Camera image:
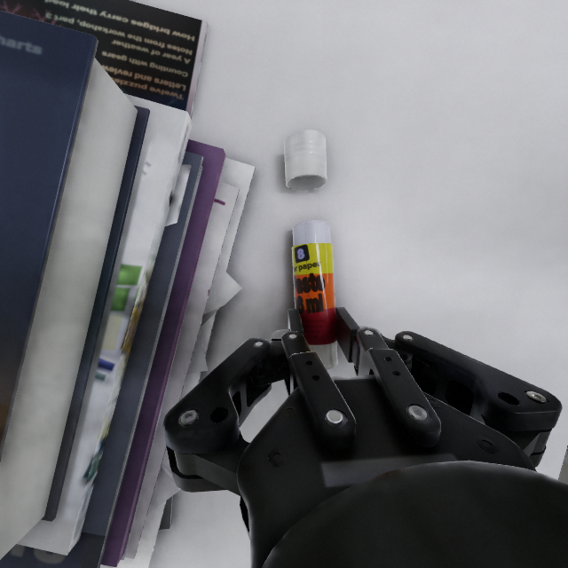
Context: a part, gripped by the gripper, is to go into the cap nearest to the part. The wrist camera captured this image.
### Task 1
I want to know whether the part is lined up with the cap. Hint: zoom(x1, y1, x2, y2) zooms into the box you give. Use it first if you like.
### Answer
zoom(150, 130, 430, 410)
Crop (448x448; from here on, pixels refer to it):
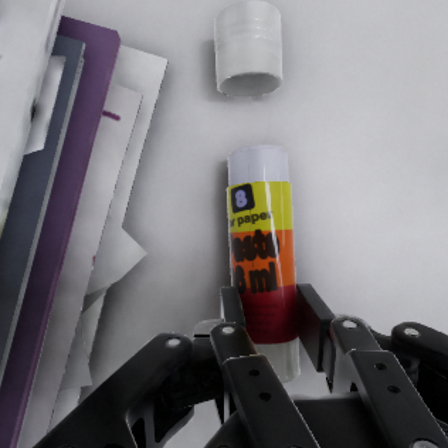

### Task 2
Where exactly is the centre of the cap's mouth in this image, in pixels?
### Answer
(249, 85)

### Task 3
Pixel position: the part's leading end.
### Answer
(256, 150)

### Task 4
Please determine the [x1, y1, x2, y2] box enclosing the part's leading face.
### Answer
[230, 143, 284, 156]

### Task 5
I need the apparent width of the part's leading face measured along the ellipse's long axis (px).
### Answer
55

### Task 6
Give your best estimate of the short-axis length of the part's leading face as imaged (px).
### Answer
12

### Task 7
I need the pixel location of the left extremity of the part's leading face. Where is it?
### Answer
(230, 152)

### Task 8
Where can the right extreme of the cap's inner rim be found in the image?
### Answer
(280, 83)

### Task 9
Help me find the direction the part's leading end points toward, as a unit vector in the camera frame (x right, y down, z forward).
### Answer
[-0.05, -1.00, -0.02]

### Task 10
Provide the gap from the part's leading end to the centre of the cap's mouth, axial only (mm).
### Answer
28

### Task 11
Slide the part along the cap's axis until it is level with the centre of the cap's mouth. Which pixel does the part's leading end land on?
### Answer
(254, 87)

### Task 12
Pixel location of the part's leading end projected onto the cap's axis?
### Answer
(251, 150)

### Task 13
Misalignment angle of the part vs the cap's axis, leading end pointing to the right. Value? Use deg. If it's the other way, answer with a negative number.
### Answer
-1

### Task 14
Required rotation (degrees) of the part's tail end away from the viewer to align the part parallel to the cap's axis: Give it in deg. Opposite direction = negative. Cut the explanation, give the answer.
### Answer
0
